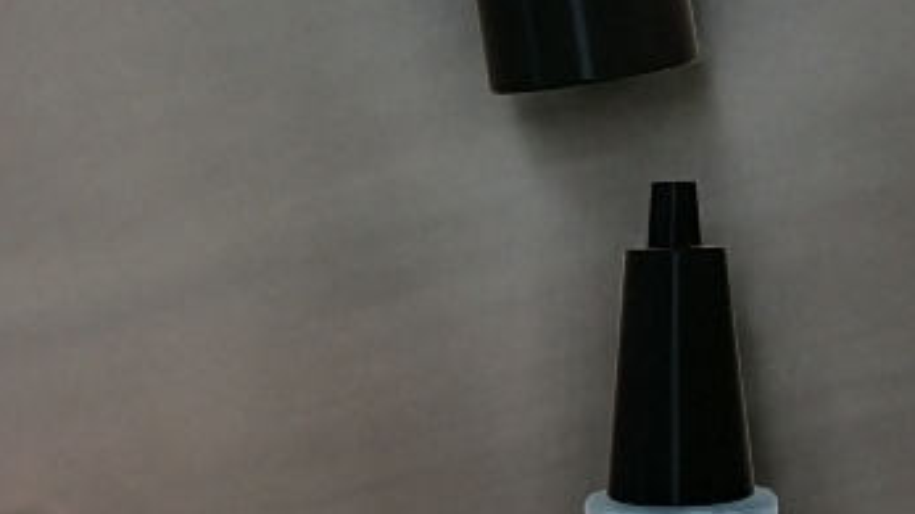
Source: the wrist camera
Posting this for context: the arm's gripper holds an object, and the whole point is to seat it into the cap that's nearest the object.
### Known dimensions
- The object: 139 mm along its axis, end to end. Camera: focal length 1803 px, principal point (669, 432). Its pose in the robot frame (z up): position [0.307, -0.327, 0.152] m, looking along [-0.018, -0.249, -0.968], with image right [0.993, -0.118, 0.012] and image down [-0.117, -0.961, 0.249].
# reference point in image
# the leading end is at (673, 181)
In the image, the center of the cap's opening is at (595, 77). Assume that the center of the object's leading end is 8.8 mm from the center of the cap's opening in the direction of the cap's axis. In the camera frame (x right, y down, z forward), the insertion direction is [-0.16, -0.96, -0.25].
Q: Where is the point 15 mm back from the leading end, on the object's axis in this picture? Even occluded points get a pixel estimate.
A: (677, 372)

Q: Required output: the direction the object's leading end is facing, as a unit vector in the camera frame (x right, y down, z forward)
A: [-0.02, -0.99, -0.13]

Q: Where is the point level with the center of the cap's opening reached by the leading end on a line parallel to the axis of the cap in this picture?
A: (655, 68)

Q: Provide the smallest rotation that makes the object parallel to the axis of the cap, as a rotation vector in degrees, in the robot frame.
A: [7, 0, 8]

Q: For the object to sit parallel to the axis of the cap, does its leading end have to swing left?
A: yes

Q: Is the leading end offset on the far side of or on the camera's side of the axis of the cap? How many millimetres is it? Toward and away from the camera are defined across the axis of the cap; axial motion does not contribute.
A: Hard to tell from this view: somewhere between 6.0 mm to the camera's side and 9.0 mm to the far side. A closer look or another angle would help.

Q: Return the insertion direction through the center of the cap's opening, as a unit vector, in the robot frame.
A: [-0.04, 1.00, 0.00]

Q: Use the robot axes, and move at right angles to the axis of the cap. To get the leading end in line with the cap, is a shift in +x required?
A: no

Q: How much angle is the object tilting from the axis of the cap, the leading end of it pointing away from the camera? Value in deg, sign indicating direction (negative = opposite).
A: 7

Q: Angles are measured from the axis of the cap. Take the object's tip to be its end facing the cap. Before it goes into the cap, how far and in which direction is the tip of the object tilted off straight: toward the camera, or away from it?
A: 7° away from the camera

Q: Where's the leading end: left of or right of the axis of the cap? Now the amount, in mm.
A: 4.7 mm right

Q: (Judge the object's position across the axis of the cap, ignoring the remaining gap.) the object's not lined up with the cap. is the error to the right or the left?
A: to the right
